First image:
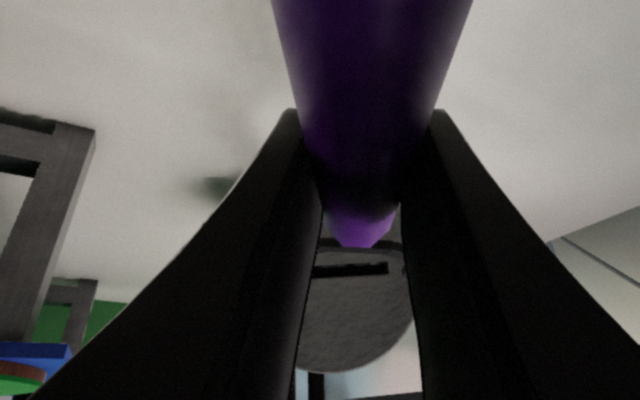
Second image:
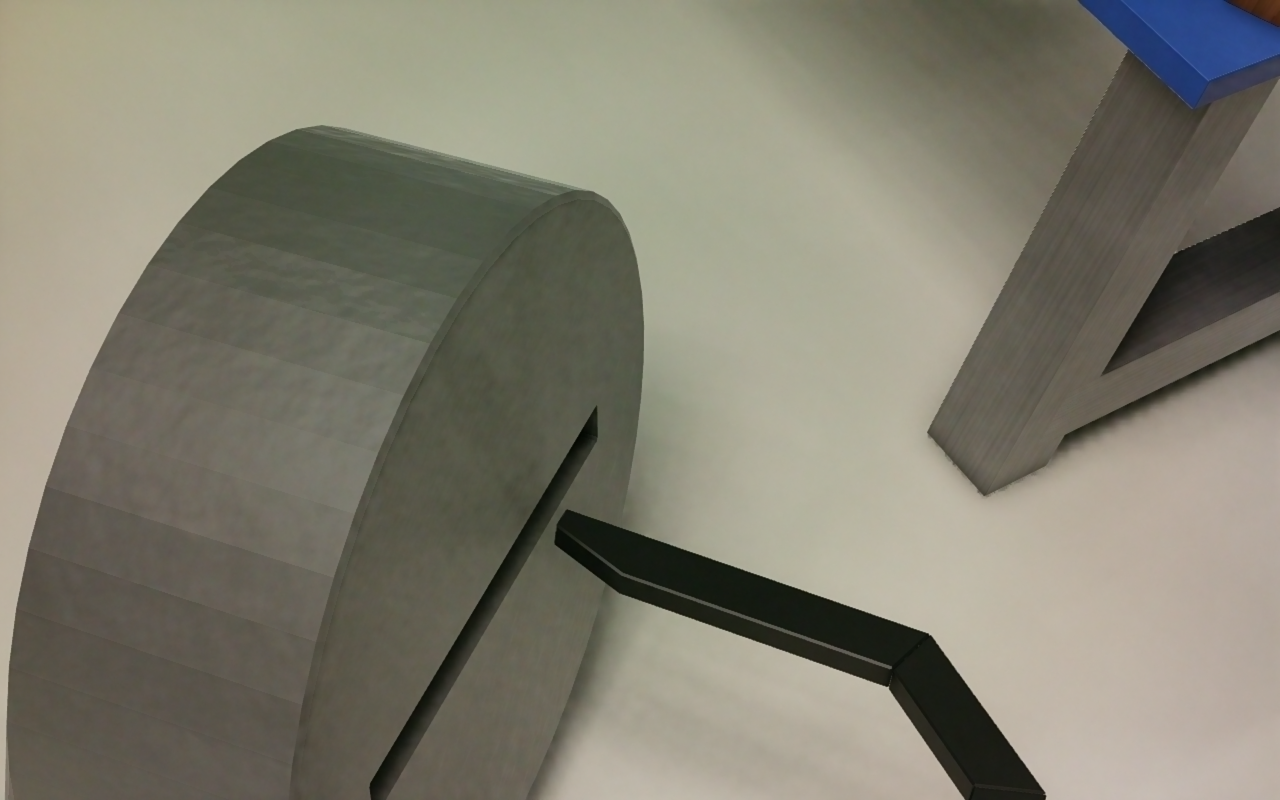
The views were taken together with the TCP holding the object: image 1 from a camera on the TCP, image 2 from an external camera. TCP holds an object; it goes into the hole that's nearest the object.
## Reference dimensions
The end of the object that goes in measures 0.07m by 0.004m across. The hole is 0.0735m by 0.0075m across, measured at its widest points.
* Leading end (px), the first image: (354, 273)
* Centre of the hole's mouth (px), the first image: (326, 271)
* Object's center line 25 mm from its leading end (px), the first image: (354, 265)
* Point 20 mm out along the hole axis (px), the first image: (324, 268)
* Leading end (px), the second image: (462, 679)
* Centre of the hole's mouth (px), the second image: (494, 596)
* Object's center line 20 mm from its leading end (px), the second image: (604, 731)
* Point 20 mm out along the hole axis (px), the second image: (630, 638)
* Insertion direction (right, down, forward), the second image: [-0.93, -0.26, 0.26]
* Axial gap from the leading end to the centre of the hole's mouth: 3.0 mm
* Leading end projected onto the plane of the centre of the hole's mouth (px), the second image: (441, 672)
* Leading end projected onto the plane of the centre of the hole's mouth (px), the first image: (354, 273)

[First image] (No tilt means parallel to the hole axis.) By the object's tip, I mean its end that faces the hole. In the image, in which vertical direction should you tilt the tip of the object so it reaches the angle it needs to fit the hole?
Up

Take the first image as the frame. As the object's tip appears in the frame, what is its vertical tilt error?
Tip tilted down

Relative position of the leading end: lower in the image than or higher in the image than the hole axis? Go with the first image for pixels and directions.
Lower

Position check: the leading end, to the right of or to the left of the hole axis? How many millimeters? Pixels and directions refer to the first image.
16.3 mm right

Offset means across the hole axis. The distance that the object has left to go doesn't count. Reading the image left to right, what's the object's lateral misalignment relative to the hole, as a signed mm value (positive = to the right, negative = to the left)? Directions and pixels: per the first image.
+16.3 mm

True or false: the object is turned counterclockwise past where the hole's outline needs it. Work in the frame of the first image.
False

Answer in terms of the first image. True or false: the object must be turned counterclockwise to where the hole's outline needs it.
True

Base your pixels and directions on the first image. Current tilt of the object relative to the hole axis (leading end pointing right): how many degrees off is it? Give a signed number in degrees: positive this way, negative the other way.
0

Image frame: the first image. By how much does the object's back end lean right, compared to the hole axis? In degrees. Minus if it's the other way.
0

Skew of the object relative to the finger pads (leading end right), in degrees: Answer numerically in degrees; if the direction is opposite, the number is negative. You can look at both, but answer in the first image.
0

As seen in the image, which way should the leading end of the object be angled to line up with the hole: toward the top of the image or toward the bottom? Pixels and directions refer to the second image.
bottom

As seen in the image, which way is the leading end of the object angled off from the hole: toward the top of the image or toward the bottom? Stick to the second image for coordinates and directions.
top
